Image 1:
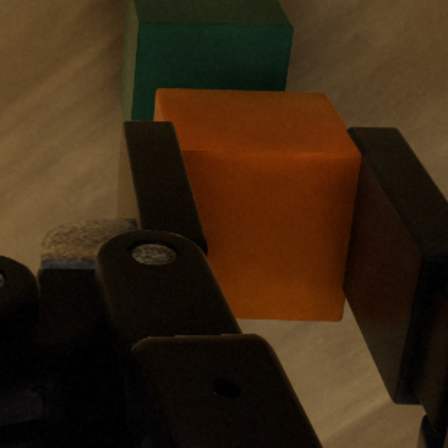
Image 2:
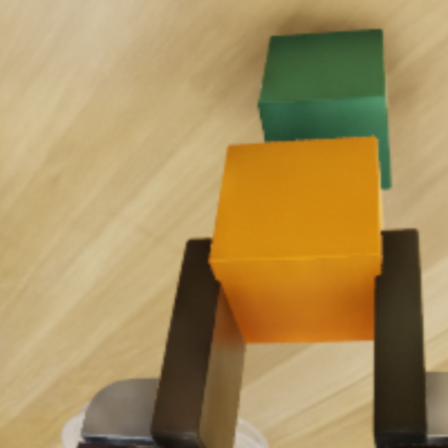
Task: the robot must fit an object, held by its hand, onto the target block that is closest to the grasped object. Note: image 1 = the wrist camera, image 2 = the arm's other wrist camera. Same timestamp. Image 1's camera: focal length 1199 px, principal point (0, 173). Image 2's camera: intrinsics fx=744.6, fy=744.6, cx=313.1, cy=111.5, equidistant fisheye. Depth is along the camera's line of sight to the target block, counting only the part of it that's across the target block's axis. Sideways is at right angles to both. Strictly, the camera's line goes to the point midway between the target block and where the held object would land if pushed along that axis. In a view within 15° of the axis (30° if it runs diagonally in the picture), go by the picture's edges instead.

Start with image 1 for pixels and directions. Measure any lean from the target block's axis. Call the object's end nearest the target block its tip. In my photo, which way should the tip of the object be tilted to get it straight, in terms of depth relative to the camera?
Toward the camera

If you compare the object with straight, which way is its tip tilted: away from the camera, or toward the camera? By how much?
Away from the camera, 5 degrees

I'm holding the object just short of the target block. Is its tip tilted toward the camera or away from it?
Away from the camera.

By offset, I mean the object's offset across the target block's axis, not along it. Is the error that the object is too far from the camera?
Yes

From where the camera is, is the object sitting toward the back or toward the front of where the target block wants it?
back
